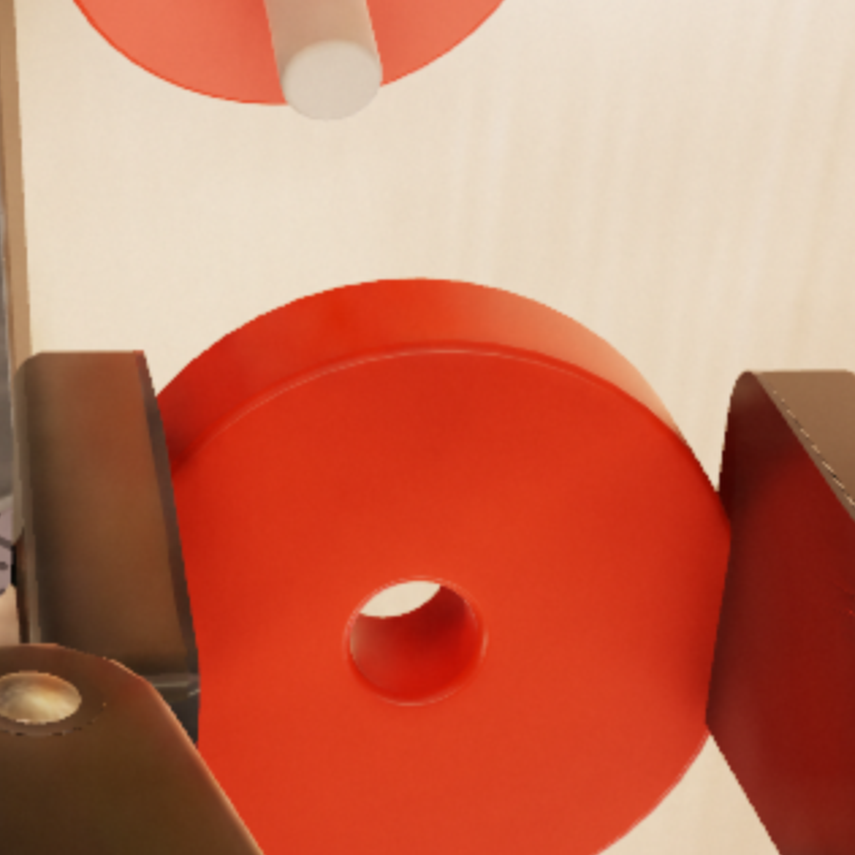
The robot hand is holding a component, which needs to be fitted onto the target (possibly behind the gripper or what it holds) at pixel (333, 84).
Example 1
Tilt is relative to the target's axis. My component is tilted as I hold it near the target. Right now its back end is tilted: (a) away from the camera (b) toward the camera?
b
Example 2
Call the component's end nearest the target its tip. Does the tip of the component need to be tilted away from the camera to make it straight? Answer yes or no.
no
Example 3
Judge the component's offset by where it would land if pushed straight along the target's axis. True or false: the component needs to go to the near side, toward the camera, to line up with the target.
True
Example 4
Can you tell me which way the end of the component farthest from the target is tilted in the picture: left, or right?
Right
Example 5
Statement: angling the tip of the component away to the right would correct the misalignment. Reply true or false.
true
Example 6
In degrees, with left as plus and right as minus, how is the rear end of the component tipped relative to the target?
-4°
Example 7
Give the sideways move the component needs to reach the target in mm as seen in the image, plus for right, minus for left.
+2.4 mm
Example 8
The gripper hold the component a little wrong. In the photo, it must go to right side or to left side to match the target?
Right side
